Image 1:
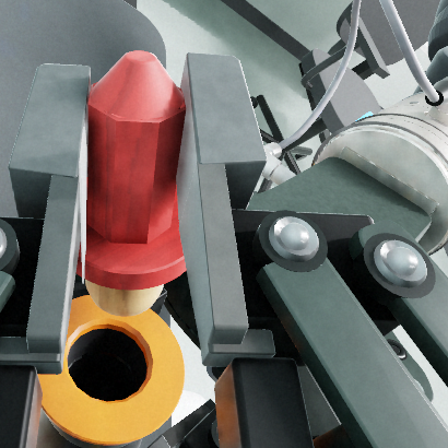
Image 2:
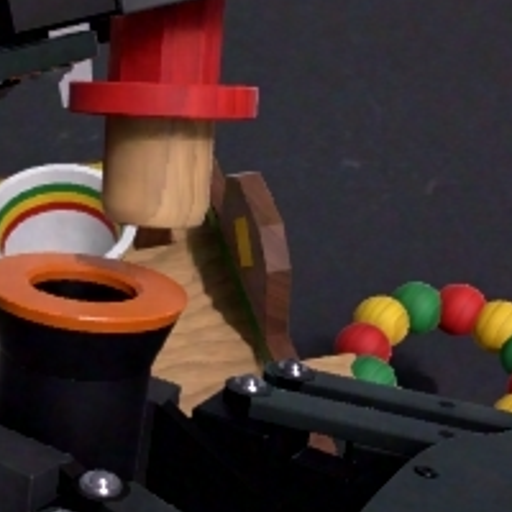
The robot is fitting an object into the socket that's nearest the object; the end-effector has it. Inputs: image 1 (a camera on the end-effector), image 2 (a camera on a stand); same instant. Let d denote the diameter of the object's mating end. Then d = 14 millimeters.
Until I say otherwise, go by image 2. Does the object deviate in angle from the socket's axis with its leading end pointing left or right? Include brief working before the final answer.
Leading end at (152, 222)
20 mm back along its center line: (163, 68)
If it were straight, that would be at (174, 69)
The difference has a component of 10.7 px left
At about 7.97 px/mm, that's 10.7 / 7.97 = 1.3 mm
Its back end leans asin(1.3 / 20) = 4° that way, so its leading end points right
Final answer: right
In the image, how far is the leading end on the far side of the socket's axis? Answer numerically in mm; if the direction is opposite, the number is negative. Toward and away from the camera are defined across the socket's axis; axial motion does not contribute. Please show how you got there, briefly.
Image 2: leading end at (152, 222), socket at (83, 282)
Image 1: leading end at (124, 287), socket at (108, 357)
Let g be the gap along the axis, d the offset away from image 2's camera, and s the offset to the right in image 2
s ≈ 8.0 mm
In image 2 it looks 9.0 mm out along the axis: 0.95 g + 0.3 d - 0.01 s = 9.0
In image 1 it looks -0.7 mm across the axis (right is positive): -0.99 d + 0.13 s = -0.7
Solving: g = 9.0 mm, d = 1.8 mm
Final answer: 1.8
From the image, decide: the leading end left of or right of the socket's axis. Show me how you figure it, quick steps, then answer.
Leading end at (152, 222), socket at (83, 282)
Gap along the axis ≈ 8.9 mm
Pushed straight in, it lands at (143, 286)
Its miss has a component of 60.4 px right
Scale that way ≈ 7.54 px/mm
Offset = 60.4 / 7.54 = 8.0 mm
Final answer: right
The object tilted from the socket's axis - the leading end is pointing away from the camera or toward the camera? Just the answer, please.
toward
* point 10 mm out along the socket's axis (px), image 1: (118, 321)
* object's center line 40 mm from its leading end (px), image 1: (137, 92)
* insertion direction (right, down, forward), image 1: [-0.20, 0.84, 0.51]
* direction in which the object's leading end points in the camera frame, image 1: [-0.07, 0.84, 0.54]
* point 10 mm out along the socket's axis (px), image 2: (92, 210)
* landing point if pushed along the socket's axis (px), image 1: (115, 318)
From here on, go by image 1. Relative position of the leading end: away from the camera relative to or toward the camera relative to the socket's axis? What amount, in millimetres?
away, 8.2 mm
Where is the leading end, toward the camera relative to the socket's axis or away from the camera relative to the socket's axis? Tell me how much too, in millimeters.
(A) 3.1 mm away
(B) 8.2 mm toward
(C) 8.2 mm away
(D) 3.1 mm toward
C
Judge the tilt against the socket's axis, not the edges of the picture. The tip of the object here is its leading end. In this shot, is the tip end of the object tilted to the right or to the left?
It's tilted to the right.
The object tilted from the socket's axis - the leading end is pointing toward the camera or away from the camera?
away
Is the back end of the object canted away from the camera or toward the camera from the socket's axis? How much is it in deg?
toward, 3°
